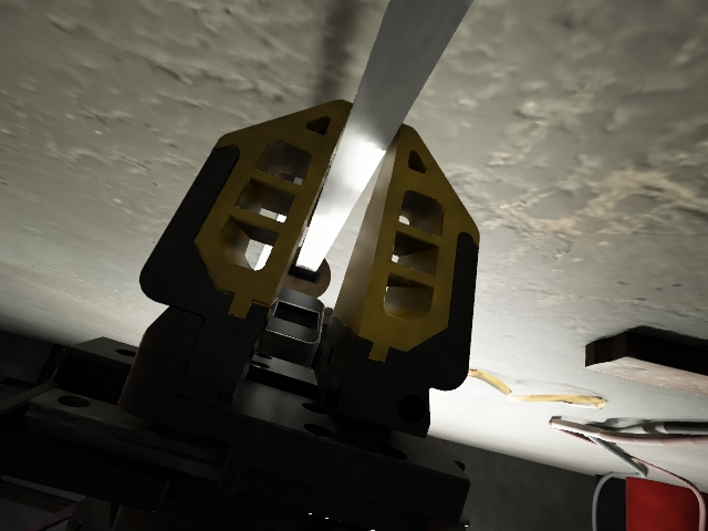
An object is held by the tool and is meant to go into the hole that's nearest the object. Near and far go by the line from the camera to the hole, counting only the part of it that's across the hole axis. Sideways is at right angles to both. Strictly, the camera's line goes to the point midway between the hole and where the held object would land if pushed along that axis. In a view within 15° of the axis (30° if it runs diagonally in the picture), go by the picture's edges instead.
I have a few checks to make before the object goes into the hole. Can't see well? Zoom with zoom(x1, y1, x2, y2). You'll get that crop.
zoom(240, 200, 360, 320)
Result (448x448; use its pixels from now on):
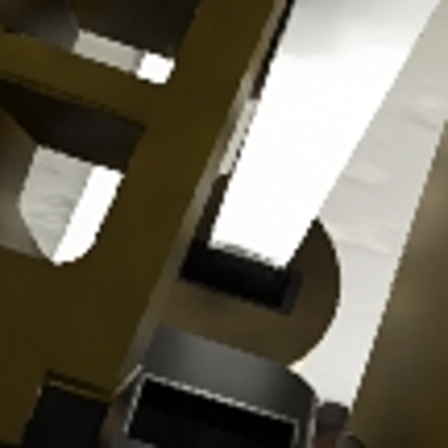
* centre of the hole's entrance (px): (235, 274)
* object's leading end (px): (247, 252)
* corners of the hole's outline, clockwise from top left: (188, 239), (292, 272), (281, 309), (177, 276)
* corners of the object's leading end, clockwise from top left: (210, 235), (287, 258), (284, 268), (207, 245)
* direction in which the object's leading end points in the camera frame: [-0.21, 0.23, 0.95]
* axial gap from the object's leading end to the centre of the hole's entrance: 9 mm
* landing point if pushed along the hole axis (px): (240, 267)
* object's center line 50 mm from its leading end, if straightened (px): (298, 146)

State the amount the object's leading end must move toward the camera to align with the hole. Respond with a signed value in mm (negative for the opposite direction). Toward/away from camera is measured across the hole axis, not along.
2

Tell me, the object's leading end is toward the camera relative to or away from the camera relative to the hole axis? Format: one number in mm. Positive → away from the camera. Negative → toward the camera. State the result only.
2

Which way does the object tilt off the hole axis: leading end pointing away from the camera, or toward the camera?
away

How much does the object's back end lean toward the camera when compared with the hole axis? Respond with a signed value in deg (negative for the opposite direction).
6
